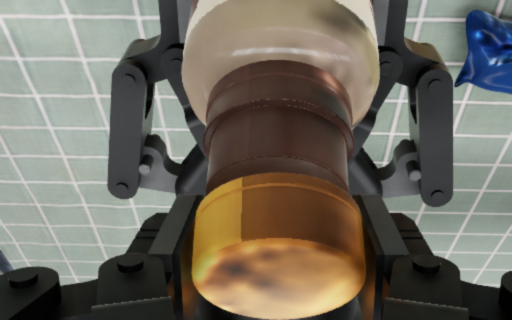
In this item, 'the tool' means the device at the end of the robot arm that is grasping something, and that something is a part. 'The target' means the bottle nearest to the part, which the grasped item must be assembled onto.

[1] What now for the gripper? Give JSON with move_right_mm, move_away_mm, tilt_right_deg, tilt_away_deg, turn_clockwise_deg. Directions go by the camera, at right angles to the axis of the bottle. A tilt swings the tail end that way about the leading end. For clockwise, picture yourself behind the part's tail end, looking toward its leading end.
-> {"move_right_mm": -0.4, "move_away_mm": -3.2, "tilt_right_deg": -1, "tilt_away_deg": 3, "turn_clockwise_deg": 0}
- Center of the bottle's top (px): (276, 199)
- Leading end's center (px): (277, 222)
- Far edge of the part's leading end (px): (277, 263)
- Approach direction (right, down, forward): [0.03, -0.80, 0.60]
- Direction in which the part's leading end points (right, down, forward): [0.02, -0.77, 0.63]
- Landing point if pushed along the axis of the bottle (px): (278, 206)
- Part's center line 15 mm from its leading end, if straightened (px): (277, 280)
